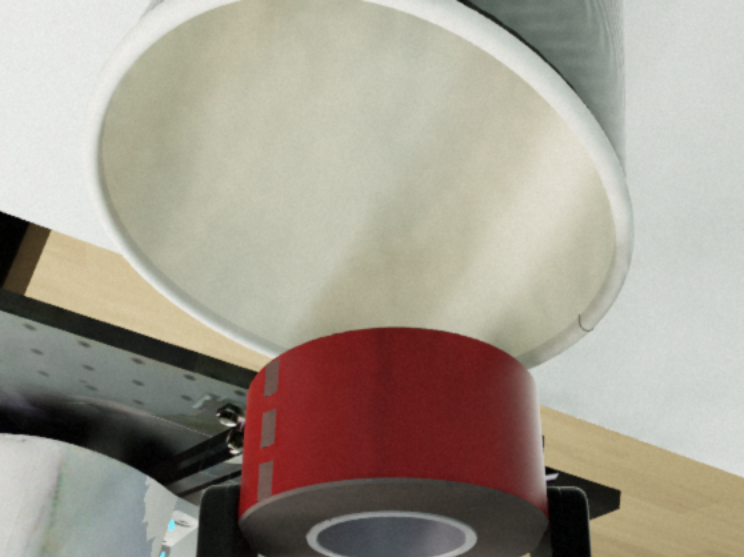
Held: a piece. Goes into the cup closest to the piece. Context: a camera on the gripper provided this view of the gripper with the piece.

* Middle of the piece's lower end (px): (389, 409)
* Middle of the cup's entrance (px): (349, 251)
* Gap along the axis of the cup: 17.1 mm
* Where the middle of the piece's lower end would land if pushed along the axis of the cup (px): (406, 330)
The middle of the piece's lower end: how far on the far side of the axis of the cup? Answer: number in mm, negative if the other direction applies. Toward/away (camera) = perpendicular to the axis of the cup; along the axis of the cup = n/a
+19.0
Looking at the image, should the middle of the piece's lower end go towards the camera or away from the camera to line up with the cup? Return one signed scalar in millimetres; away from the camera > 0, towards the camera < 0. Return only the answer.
-19.0
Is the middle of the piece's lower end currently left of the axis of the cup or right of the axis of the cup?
Right
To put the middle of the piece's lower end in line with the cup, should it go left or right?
Left
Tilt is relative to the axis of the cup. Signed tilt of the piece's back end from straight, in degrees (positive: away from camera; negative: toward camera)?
-3°
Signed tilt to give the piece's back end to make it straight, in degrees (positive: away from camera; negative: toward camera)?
+3°
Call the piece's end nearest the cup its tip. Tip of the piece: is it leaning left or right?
Left.
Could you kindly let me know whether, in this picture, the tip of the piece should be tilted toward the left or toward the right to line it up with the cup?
The tip should be tilted toward the right.
